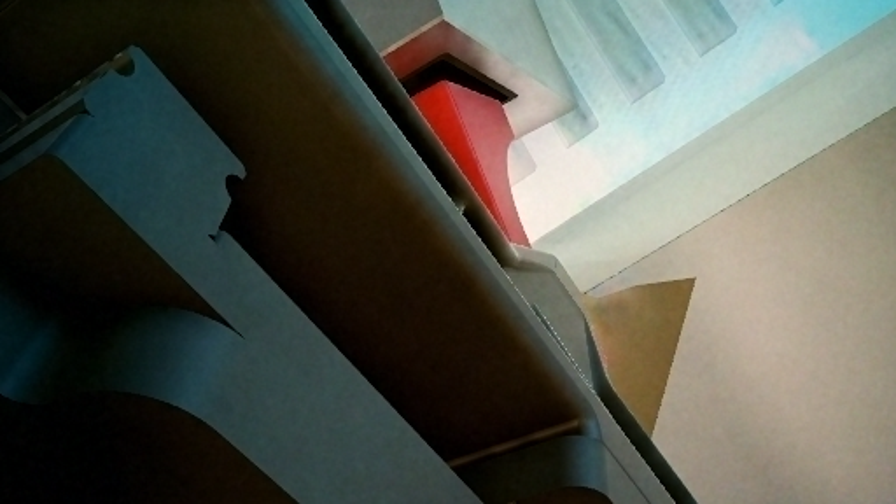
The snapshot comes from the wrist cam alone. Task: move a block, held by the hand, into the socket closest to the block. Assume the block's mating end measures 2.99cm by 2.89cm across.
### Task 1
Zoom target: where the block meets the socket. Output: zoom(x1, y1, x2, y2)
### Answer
zoom(130, 0, 560, 430)
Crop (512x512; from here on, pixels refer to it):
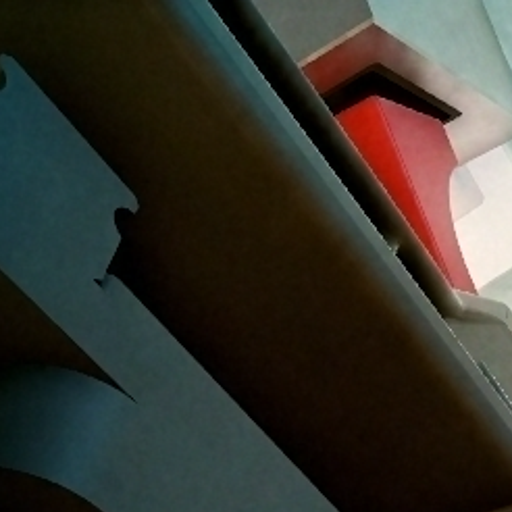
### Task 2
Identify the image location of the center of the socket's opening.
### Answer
[338, 139]
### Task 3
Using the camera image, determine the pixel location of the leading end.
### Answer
[336, 146]
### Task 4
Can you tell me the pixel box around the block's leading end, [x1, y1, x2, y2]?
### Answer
[221, 91, 441, 190]
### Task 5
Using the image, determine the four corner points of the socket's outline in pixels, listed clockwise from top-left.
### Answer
[213, 163], [372, 70], [452, 116], [311, 193]
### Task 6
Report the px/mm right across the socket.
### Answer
5.8
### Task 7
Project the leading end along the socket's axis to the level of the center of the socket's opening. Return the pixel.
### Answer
[332, 136]
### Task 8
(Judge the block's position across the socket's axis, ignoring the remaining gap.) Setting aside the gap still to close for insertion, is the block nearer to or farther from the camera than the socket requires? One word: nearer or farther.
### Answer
nearer
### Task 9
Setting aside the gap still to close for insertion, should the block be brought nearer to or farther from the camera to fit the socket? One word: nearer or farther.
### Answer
farther
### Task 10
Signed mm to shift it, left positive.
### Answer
-0.7 mm
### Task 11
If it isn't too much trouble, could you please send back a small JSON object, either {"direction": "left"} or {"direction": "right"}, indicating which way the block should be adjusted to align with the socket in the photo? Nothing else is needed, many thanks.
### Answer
{"direction": "right"}
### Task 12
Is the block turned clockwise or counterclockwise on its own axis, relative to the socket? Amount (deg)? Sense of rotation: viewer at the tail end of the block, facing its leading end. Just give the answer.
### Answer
1° clockwise
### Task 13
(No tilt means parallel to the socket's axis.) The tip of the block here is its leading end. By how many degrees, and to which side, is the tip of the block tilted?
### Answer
2° to the left
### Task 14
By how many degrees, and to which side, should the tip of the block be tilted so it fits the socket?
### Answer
2° to the right
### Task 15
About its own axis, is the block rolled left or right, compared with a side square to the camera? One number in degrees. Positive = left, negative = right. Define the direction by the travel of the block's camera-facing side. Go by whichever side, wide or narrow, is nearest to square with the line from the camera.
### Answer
23
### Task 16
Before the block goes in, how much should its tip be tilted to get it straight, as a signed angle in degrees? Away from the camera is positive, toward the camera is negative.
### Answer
+6°
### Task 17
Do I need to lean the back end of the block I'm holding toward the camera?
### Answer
Yes.
